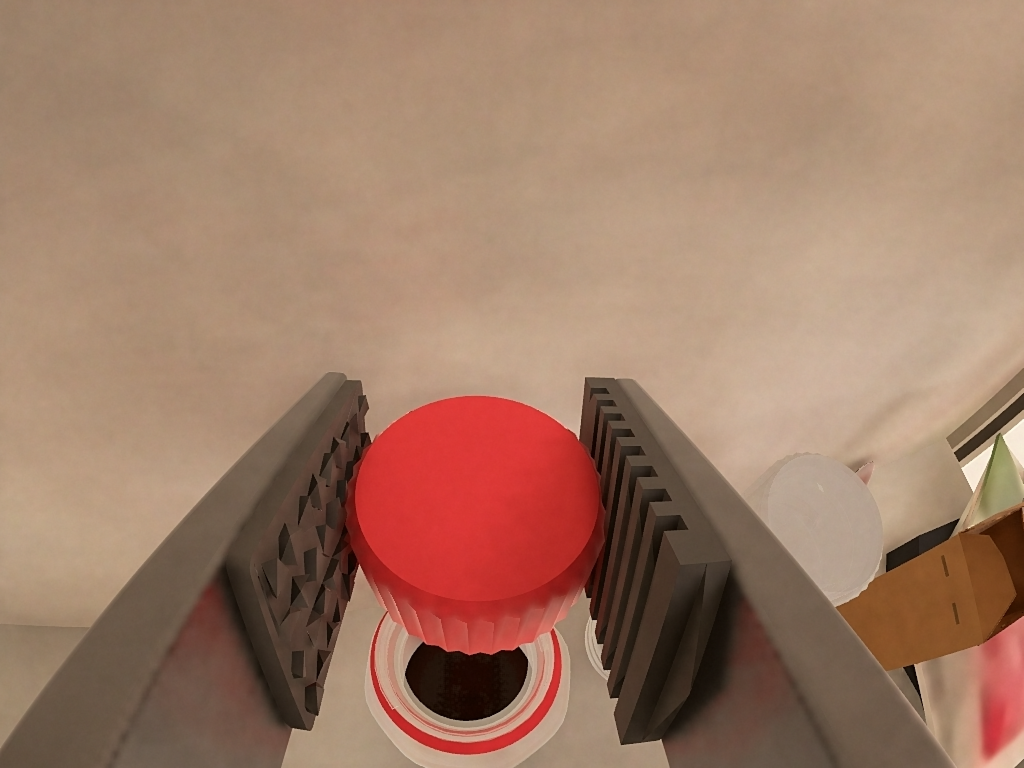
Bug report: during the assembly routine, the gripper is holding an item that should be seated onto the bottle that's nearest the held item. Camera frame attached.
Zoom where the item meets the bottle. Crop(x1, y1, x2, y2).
crop(230, 168, 830, 768)
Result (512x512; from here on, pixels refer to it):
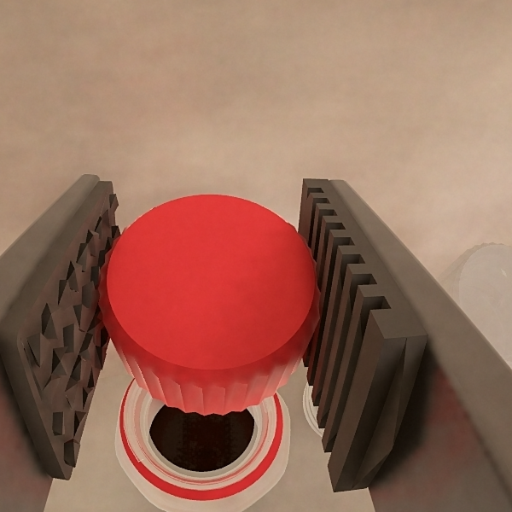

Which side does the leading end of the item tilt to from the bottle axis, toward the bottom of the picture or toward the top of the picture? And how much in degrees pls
9° down

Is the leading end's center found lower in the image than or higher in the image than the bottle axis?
higher

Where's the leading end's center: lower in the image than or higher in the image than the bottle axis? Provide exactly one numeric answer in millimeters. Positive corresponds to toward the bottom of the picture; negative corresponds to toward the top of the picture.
-13.9

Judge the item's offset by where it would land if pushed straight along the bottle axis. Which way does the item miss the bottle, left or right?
right

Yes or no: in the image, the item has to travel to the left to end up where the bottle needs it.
Yes
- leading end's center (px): (210, 326)
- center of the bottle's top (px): (200, 415)
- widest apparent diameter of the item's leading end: 189 px
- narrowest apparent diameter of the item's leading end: 167 px
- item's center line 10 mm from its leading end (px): (210, 295)
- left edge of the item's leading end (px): (116, 321)
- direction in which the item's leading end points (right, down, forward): [-0.06, 0.70, 0.71]
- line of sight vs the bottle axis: 5°

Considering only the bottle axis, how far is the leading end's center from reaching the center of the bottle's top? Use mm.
Unclear from nearly end-on: about 1 to 12 mm. A side view would settle it.
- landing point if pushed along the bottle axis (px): (210, 337)
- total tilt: 9°
